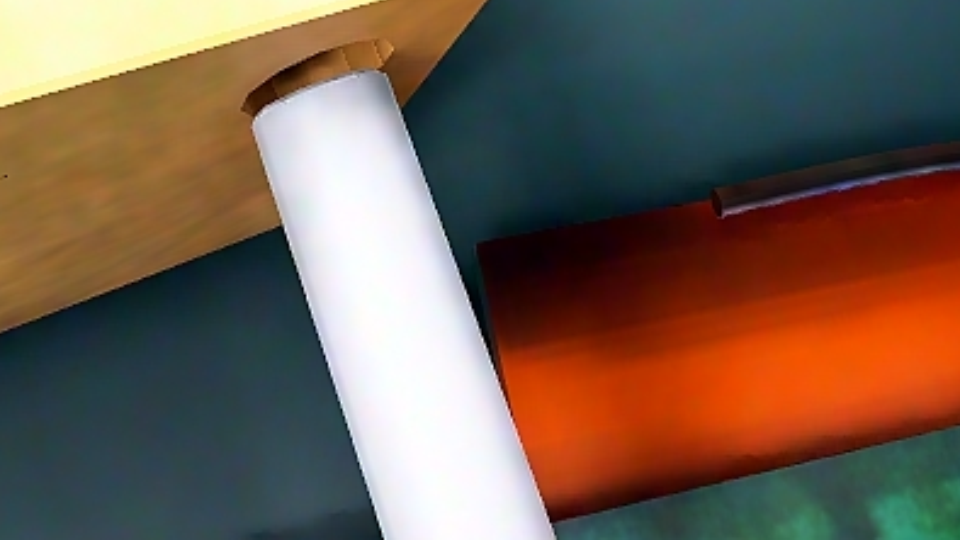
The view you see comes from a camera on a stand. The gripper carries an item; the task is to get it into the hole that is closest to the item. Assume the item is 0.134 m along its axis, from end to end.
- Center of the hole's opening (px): [319, 78]
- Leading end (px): [317, 91]
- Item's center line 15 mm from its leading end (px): [390, 305]
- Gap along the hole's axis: 0.001 m
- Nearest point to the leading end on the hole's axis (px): [324, 91]
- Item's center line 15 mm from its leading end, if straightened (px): [399, 300]
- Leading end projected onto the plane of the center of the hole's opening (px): [312, 79]

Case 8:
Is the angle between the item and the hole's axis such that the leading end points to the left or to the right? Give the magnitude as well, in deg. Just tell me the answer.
2.3° right

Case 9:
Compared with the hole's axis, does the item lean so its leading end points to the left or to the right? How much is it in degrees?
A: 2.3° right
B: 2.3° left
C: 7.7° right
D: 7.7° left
A

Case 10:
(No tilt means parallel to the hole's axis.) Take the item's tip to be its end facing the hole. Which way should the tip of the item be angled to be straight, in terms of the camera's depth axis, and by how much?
Away from the camera, 7.6°

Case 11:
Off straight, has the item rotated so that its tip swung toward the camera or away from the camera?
Toward the camera
